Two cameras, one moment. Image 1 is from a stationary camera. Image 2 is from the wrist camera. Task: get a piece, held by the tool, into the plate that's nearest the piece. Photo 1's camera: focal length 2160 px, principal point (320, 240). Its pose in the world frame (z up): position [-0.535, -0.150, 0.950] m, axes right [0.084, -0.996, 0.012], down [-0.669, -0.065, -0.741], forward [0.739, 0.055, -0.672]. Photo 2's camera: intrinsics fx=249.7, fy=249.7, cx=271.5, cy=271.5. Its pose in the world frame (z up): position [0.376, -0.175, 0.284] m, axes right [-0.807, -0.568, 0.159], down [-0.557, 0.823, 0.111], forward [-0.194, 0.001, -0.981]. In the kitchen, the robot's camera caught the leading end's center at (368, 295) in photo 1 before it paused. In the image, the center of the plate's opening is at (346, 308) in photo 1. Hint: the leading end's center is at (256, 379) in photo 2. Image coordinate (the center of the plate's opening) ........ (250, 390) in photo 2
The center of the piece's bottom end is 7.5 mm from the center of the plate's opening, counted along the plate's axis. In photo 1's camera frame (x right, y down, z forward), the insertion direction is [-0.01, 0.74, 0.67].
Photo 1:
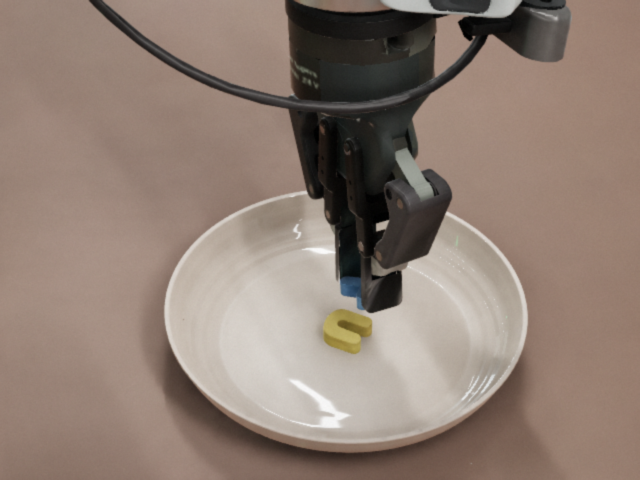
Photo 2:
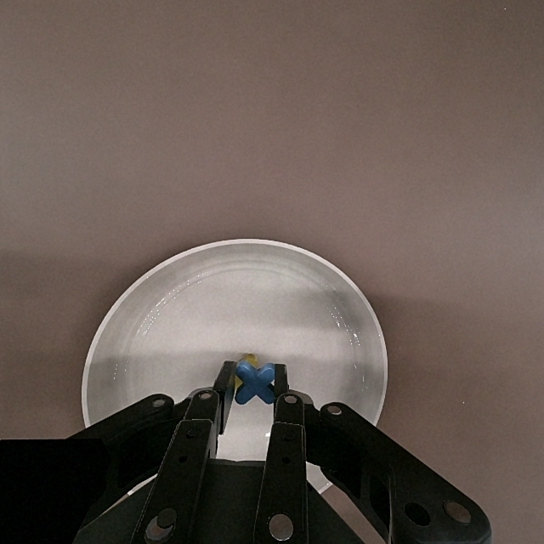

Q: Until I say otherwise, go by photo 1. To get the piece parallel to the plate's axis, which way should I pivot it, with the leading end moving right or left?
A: Left

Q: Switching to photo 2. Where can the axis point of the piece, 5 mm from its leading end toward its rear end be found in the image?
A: (256, 383)

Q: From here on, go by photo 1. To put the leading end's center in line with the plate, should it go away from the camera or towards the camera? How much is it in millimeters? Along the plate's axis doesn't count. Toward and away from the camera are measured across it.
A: Towards, 3.1 mm

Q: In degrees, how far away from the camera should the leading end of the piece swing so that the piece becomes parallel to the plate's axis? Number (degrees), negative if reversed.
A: +9

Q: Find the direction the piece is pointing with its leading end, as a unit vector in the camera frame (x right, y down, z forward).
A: [0.05, 0.84, 0.54]

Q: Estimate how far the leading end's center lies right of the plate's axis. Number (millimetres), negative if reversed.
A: +11.9

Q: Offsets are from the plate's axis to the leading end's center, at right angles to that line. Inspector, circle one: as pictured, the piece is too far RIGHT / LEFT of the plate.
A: Right

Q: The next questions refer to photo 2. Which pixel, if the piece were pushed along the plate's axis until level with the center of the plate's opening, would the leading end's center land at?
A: (255, 373)

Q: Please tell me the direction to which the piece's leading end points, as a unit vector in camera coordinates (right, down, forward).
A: [0.02, -0.08, 1.00]

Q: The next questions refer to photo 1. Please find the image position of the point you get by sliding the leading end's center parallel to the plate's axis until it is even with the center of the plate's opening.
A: (368, 305)

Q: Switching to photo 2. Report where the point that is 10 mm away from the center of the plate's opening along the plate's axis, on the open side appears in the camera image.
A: (251, 399)

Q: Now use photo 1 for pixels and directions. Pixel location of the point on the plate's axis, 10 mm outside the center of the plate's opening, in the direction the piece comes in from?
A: (346, 295)

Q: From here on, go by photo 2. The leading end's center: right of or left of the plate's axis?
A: Right

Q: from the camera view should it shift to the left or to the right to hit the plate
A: to the left
